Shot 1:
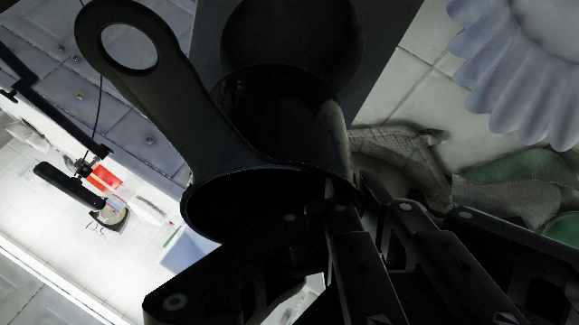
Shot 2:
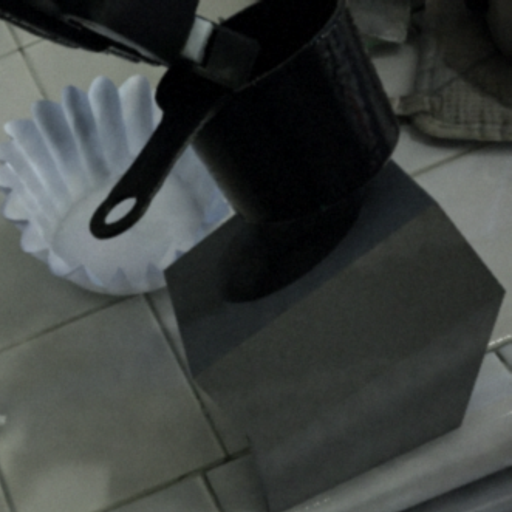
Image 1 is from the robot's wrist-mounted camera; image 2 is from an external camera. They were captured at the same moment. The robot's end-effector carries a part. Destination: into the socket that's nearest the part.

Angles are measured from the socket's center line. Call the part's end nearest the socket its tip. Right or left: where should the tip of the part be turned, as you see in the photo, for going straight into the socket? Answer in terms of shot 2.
right
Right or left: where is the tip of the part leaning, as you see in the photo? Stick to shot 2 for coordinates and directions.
left
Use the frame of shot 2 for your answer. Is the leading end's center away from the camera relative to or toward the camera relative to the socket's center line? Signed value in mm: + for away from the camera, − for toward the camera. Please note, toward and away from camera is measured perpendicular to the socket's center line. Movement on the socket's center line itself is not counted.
-5.1
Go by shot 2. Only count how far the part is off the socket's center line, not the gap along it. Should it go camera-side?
No.
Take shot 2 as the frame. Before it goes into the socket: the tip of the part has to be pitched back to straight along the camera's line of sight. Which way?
Toward the lens
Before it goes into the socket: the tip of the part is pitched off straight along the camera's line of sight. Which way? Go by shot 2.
Away from the lens
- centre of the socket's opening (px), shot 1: [293, 55]
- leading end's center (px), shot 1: [273, 113]
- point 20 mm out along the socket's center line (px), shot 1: [298, 77]
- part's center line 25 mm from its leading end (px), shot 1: [273, 151]
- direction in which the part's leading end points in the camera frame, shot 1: [-0.02, -0.81, 0.59]
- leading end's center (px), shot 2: [315, 170]
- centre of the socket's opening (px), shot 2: [284, 236]
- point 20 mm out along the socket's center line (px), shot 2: [256, 203]
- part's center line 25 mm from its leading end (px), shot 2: [287, 120]
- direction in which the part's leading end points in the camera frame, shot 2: [0.56, 0.72, 0.42]
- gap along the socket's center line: 17.5 mm
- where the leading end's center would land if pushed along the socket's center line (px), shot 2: [339, 200]
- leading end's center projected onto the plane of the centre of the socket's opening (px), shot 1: [270, 94]
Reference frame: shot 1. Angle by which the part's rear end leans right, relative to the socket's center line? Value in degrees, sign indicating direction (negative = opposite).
-7
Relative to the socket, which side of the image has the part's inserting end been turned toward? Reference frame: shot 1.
Right
